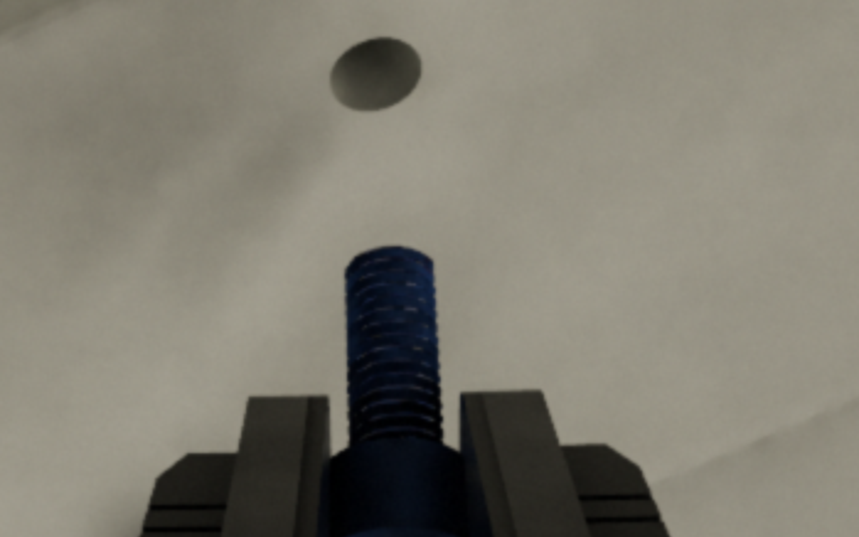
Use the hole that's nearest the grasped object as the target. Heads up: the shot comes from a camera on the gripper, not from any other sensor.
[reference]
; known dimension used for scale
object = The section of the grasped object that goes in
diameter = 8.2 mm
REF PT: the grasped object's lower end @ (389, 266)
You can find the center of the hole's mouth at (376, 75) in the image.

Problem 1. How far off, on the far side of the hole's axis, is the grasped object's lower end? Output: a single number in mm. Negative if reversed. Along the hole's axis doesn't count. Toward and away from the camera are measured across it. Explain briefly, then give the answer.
Leading end at (389, 266), hole at (376, 75)
Gap along the axis ≈ 20.6 mm
Pushed straight in, it lands at (340, 120)
Its miss has a component of 30.6 px further from the camera
Scale that way ≈ 7.56 px/mm
Offset = 30.6 / 7.56 = 4.0 mm
Answer: 4.0
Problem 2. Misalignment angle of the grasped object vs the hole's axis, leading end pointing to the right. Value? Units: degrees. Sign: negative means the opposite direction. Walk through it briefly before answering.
Leading end at (389, 266)
20 mm back along its center line: (395, 466)
If it were straight, that would be at (445, 434)
The difference has a component of 58.4 px to the left
At about 11.89 px/mm, that's 58.4 / 11.89 = 4.9 mm
Its back end leans asin(4.9 / 20) = 14° that way, so its leading end points to the right
Answer: 14
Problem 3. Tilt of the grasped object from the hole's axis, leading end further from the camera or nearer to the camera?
Nearer
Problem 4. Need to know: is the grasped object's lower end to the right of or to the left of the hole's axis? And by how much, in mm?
Left, 4.8 mm
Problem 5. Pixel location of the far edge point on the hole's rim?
(386, 108)
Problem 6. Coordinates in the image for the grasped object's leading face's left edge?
(344, 272)
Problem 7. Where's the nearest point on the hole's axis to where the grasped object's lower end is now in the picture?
(429, 220)
